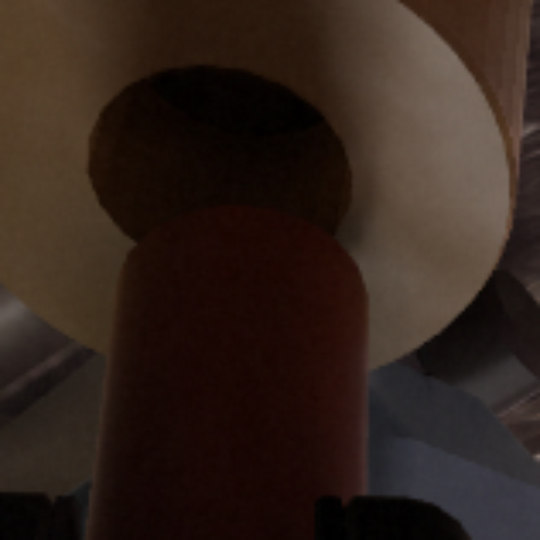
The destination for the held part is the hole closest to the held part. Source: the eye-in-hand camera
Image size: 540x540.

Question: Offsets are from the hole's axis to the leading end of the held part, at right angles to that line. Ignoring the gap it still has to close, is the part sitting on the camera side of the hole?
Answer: No
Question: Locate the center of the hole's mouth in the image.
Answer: x=218, y=173
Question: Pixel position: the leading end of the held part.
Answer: x=242, y=283
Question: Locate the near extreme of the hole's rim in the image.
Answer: x=240, y=69
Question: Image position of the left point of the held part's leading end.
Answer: x=118, y=263
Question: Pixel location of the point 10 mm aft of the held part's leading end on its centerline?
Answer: x=232, y=445
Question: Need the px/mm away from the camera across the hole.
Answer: 16.1
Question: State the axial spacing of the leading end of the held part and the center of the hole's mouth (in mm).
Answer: 2.7
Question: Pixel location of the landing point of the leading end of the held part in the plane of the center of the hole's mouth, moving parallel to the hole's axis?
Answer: x=250, y=244
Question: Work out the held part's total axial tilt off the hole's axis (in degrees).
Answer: 6
